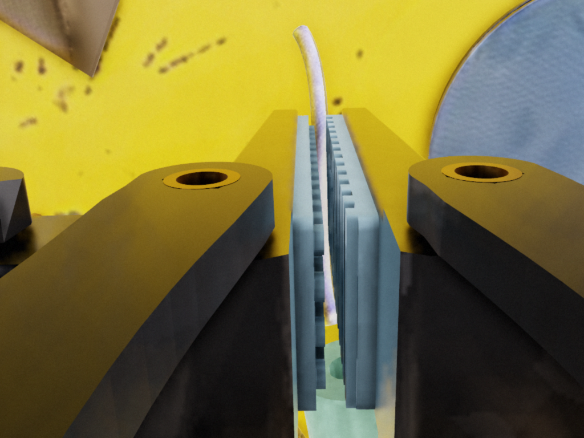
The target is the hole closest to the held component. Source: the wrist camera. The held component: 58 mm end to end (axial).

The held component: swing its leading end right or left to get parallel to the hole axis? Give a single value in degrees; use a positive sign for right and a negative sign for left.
5
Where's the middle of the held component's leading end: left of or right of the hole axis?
Left
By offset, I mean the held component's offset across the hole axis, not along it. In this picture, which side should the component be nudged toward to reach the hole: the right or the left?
It should be nudged toward the right.
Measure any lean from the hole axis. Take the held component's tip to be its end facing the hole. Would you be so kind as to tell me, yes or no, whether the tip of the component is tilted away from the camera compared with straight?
No
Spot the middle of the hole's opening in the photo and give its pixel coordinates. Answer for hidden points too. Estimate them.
(352, 366)
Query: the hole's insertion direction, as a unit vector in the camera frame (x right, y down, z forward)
[0.16, 0.93, 0.32]
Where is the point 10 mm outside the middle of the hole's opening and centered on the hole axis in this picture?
(345, 320)
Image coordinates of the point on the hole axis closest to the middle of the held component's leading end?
(345, 323)
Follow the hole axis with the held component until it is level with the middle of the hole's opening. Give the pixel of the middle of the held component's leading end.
(339, 368)
